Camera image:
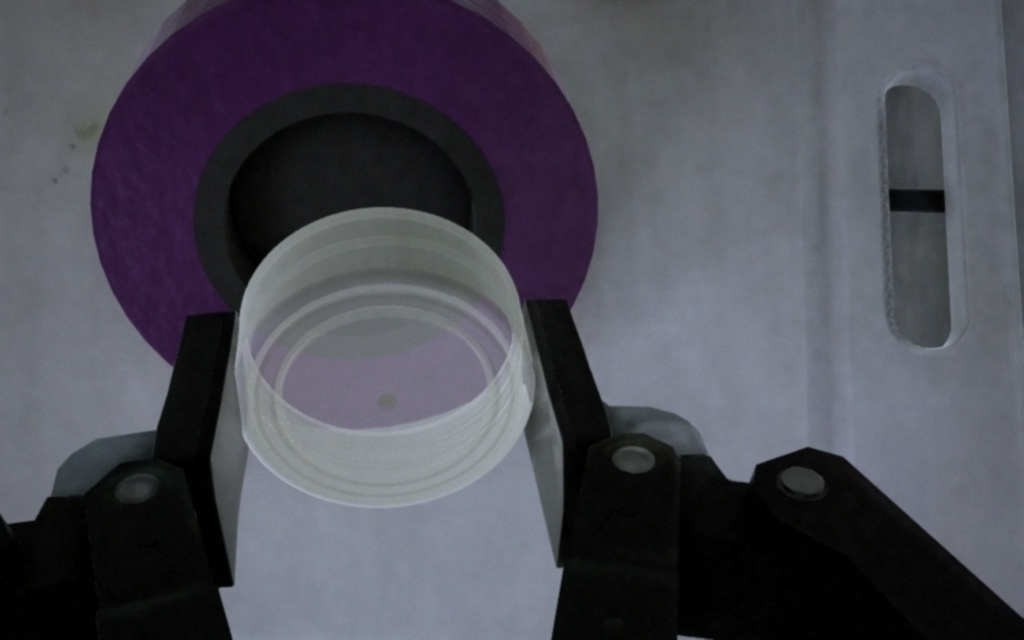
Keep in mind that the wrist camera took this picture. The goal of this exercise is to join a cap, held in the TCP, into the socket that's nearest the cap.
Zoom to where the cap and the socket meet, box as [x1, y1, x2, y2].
[110, 10, 710, 610]
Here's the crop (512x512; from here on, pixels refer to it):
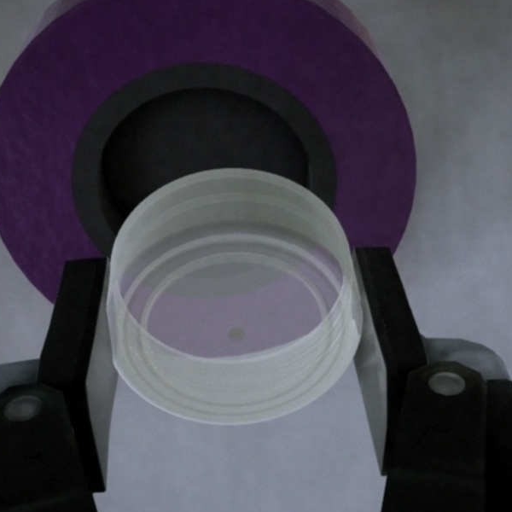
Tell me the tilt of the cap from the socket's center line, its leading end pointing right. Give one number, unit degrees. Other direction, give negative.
-0.9
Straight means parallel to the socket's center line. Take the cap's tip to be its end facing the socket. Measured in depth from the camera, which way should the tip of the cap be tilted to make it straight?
Away from the camera
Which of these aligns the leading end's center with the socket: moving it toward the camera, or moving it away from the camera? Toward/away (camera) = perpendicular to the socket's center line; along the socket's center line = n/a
Away
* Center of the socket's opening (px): (206, 188)
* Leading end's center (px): (232, 272)
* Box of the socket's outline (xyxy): [96, 87, 312, 278]
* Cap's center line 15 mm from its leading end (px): (235, 323)
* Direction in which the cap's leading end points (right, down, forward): [-0.12, -0.57, 0.81]
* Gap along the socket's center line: 43 mm
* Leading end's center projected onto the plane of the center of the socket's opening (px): (229, 169)
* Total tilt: 3.4 degrees
